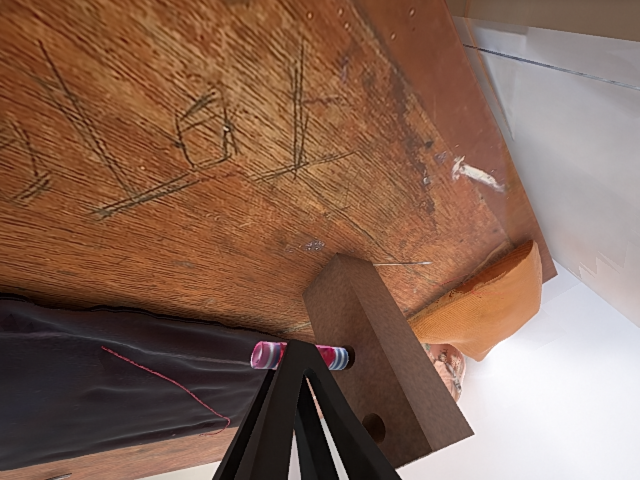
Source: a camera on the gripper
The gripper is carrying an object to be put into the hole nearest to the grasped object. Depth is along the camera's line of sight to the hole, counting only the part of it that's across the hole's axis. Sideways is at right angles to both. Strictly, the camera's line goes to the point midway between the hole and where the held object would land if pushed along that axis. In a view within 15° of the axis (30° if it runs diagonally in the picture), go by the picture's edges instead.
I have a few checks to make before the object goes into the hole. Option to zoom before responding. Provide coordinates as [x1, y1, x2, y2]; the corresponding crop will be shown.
[250, 290, 390, 430]
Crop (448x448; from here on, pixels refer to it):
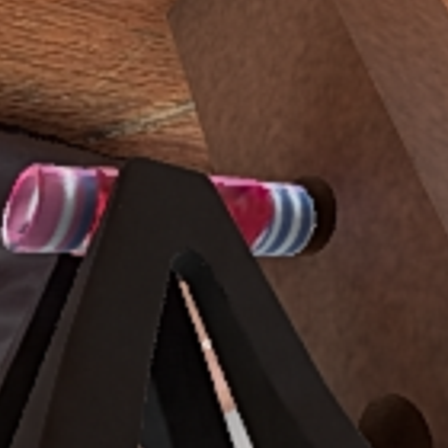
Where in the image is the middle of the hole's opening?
(306, 214)
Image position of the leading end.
(292, 219)
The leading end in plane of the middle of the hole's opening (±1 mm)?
no
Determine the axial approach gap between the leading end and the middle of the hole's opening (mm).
3
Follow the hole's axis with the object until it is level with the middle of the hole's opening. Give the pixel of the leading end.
(306, 218)
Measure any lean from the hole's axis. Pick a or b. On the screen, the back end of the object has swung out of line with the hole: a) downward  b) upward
b
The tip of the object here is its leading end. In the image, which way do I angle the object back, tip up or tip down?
Tip up
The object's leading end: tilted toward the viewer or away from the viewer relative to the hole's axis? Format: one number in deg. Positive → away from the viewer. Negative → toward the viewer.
-2
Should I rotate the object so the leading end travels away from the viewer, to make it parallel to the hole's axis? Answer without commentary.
yes
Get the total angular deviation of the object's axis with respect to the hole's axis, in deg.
4
